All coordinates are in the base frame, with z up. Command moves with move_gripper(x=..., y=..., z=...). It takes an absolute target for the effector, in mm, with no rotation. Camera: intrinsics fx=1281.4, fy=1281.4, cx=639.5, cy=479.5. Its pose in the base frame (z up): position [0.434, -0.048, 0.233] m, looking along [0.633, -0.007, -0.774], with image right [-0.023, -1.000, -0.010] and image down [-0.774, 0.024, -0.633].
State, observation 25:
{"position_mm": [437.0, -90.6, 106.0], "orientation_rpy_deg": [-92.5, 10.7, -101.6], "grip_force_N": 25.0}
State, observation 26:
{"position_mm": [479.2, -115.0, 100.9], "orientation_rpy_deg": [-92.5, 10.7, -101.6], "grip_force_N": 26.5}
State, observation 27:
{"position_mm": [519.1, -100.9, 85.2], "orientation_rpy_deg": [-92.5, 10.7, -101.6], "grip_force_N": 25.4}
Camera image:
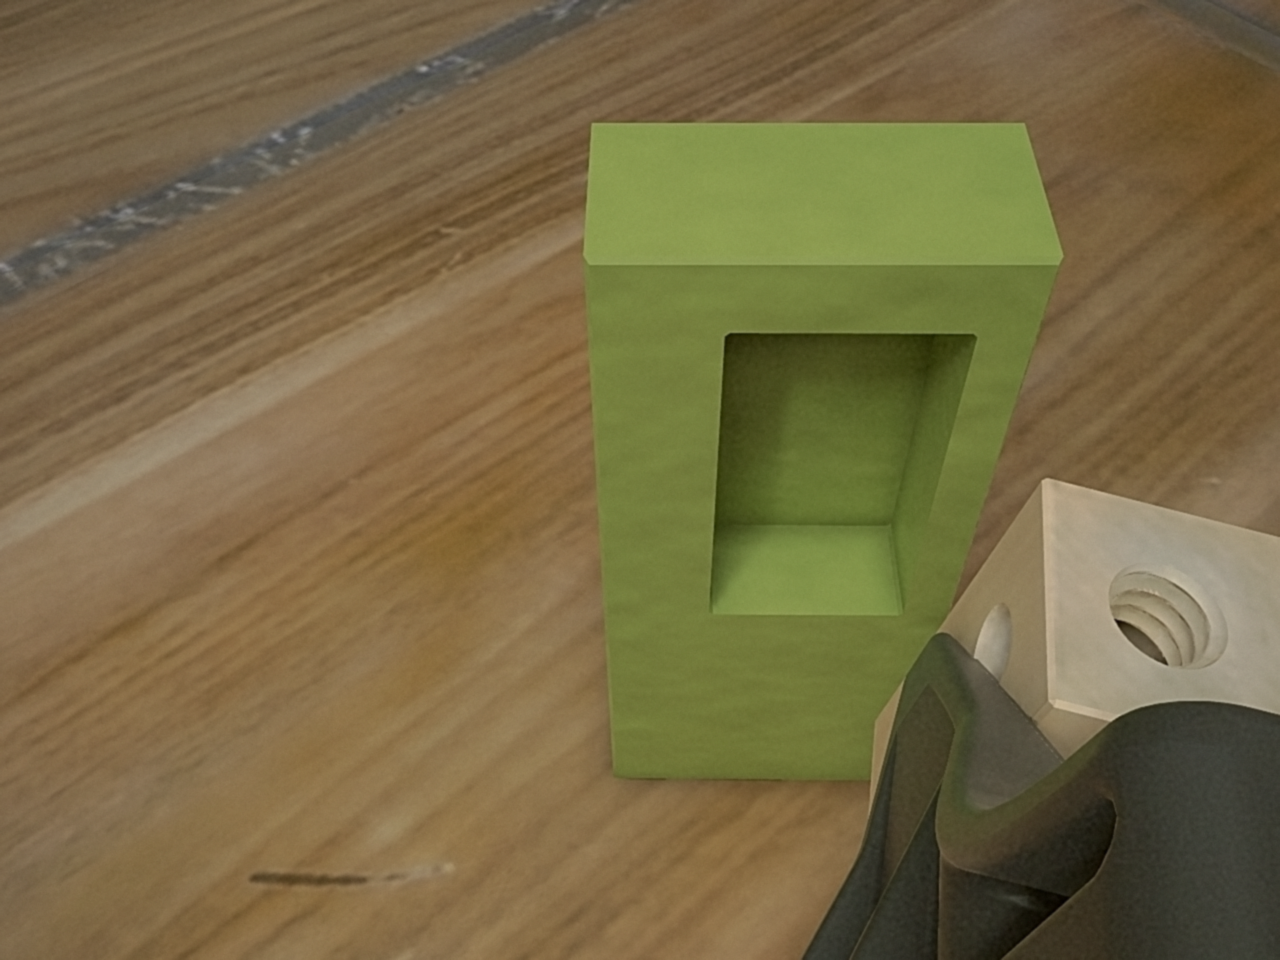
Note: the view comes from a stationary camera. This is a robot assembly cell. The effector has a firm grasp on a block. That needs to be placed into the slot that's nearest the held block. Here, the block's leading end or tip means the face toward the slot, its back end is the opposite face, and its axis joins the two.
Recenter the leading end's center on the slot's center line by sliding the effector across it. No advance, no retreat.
move_gripper(x=520.2, y=-72.1, z=88.6)
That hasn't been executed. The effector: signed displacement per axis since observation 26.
[39.9, 14.1, -15.7]
